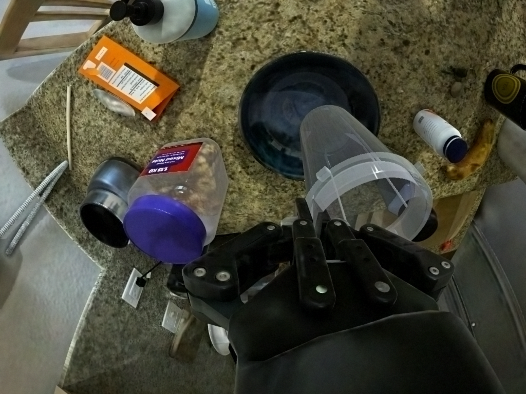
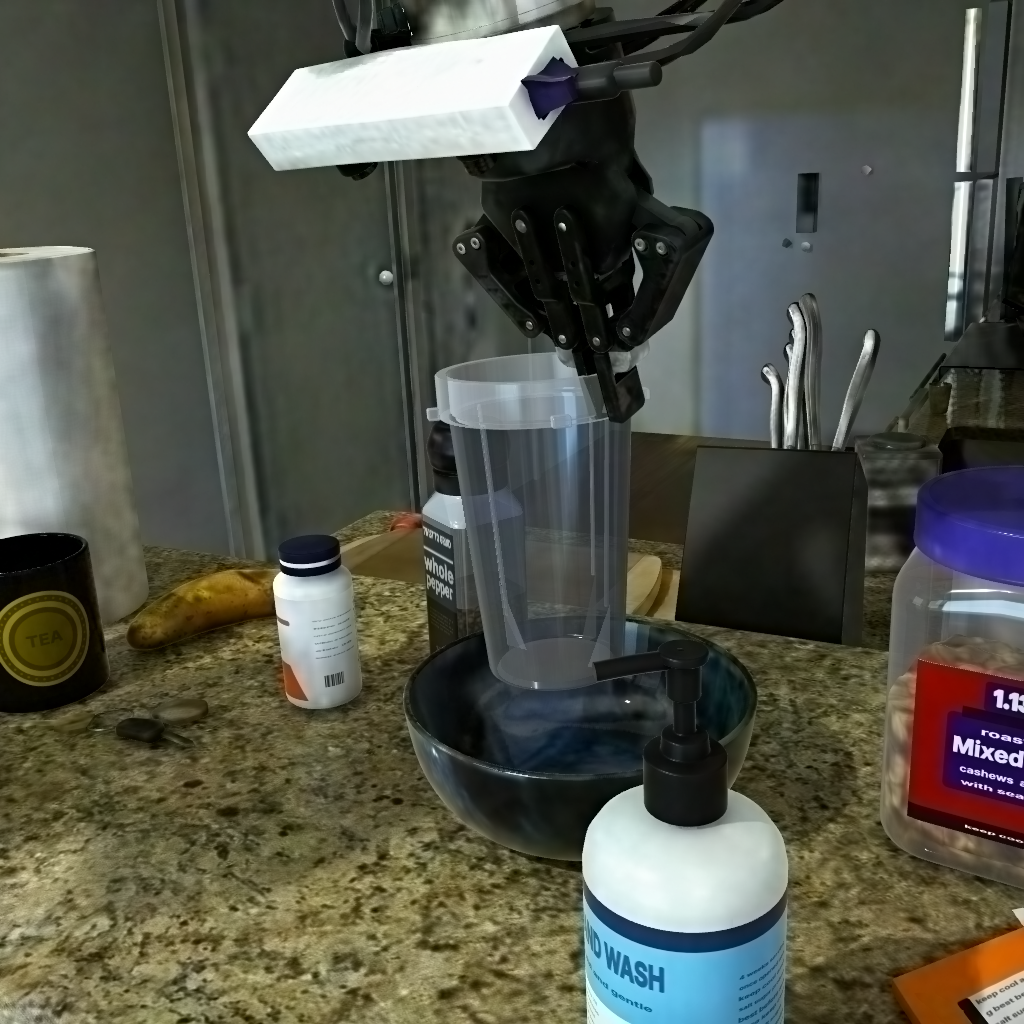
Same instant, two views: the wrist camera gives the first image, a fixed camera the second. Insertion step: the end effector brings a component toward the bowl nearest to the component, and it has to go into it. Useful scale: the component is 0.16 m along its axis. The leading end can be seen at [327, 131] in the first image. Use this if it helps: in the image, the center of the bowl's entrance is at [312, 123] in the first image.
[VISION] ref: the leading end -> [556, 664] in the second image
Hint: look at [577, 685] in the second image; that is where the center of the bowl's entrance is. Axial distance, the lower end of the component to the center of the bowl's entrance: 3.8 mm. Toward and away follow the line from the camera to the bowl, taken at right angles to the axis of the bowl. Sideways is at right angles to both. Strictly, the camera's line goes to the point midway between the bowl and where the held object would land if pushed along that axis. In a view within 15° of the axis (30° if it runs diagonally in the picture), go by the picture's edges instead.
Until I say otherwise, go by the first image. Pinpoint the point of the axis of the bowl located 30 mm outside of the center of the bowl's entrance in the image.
[316, 133]
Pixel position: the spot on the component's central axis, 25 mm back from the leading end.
[332, 140]
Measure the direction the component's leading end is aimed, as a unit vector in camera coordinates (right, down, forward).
[0.00, -0.66, 0.75]
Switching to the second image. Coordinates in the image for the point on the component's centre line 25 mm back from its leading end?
[554, 620]
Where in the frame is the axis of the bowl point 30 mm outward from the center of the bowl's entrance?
[575, 632]
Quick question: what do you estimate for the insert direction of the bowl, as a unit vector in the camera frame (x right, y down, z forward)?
[0.05, 0.95, 0.31]
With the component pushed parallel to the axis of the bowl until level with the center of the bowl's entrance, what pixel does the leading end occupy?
[557, 670]
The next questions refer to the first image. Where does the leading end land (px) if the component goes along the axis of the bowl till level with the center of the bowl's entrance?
[326, 129]
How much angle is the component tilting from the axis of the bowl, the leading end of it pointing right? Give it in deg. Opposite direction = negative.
-2.0
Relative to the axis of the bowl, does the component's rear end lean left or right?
Right
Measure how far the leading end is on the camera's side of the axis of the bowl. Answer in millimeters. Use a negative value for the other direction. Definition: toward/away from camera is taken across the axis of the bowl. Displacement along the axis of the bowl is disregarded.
-15.6
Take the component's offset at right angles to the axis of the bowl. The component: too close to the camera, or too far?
Too far
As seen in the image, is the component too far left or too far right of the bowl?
Too far right
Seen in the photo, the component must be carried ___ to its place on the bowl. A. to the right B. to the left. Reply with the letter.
B
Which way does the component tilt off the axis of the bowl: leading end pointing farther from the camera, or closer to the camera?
Closer
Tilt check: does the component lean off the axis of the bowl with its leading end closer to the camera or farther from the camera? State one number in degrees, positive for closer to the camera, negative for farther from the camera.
2.0
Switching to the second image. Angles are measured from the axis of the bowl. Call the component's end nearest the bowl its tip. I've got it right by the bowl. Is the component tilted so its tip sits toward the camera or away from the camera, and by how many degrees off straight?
Tip toward the camera, 2.4°
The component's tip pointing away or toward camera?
toward
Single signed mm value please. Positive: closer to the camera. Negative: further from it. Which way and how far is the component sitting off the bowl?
-18.2
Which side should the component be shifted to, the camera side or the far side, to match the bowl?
The camera side, 18.2 mm.
